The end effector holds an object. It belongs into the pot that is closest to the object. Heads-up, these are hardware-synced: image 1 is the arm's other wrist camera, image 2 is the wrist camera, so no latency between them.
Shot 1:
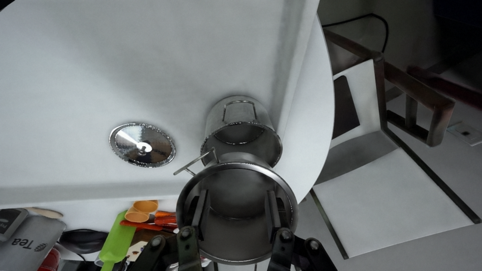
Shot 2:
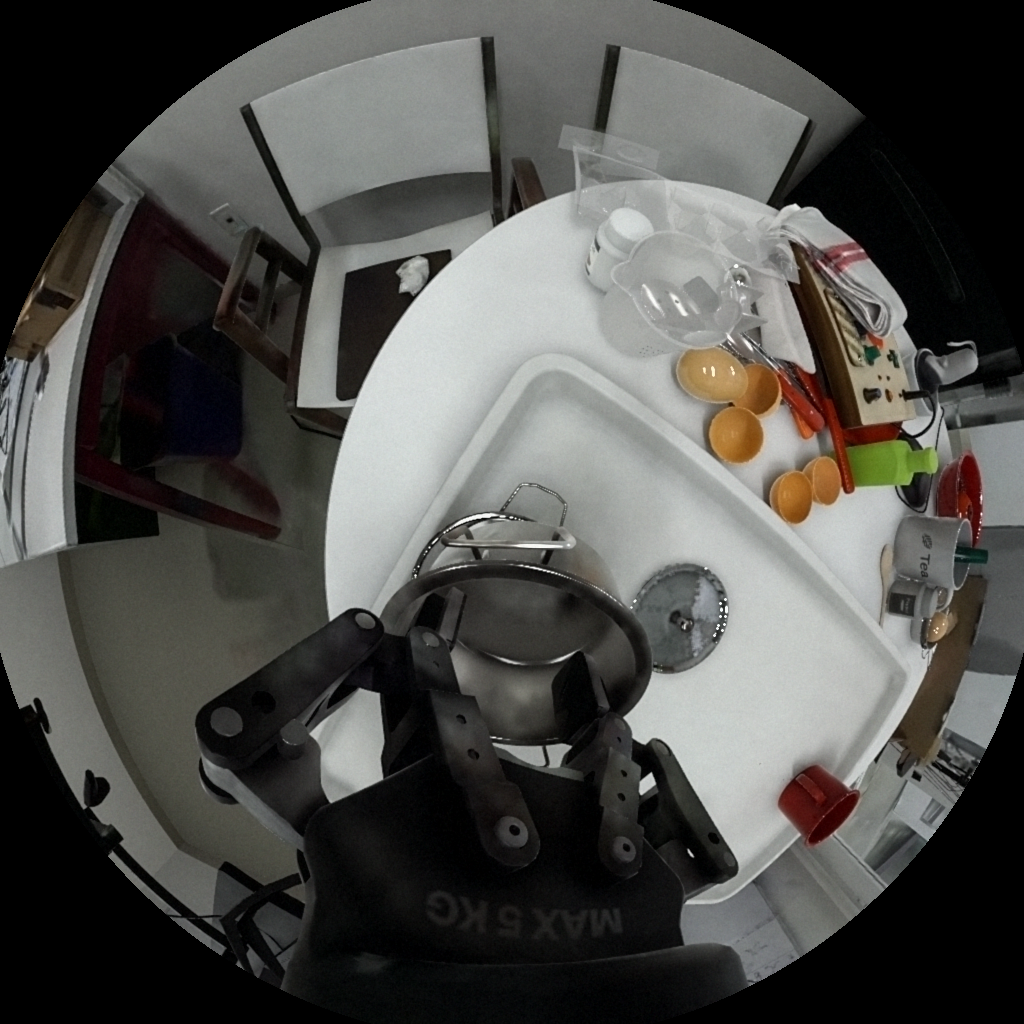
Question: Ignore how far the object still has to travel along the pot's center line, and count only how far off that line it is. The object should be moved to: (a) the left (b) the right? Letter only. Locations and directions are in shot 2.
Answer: a
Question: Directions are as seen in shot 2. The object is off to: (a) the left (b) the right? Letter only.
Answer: b
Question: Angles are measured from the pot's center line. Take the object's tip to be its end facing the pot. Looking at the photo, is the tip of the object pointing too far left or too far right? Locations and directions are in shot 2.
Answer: It's pointing too far right.
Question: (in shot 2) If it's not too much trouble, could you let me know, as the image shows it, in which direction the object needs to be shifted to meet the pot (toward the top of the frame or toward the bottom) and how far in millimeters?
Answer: Toward the bottom of the frame, 8.2 mm
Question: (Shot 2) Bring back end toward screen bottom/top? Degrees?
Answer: Toward screen top, 24°
